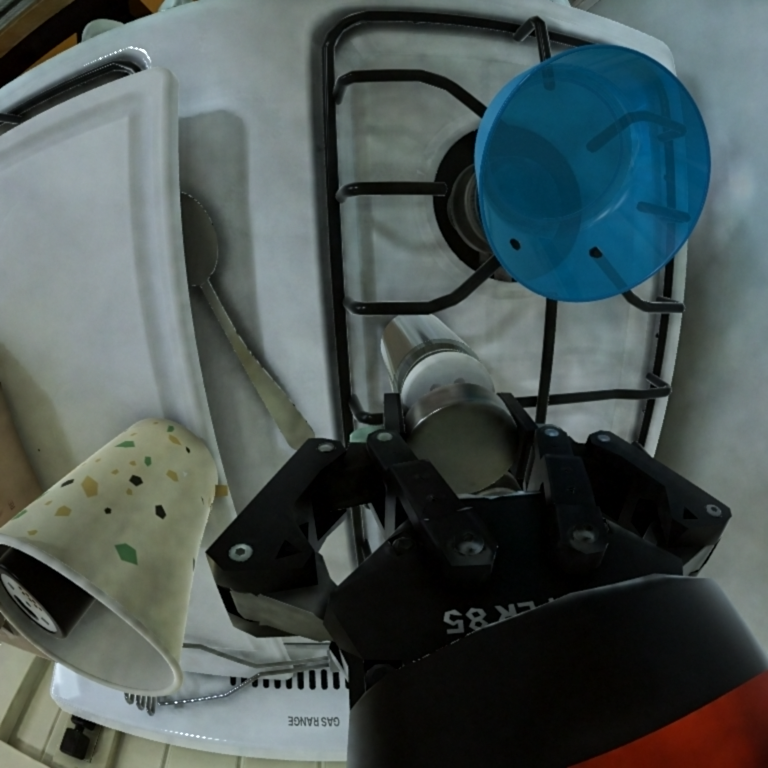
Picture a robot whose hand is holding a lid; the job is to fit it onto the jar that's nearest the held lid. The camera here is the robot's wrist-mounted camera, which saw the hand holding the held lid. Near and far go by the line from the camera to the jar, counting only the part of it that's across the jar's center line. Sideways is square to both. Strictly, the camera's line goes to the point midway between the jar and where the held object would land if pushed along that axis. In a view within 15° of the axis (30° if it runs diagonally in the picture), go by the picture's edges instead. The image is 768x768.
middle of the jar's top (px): (450, 401)
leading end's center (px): (456, 431)
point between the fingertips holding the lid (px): (446, 411)
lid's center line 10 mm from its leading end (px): (461, 446)
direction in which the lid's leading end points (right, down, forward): [-0.03, -0.46, 0.89]
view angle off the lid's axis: 36 deg
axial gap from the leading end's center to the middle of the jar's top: 10.2 mm
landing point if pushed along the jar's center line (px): (450, 420)

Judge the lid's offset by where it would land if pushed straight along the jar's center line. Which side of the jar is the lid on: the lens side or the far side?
the far side

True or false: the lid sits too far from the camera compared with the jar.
True

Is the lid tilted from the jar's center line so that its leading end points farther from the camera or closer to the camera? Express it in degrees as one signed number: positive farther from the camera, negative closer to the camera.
-5

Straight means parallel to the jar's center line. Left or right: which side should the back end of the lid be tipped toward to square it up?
Right
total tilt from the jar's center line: 7 deg
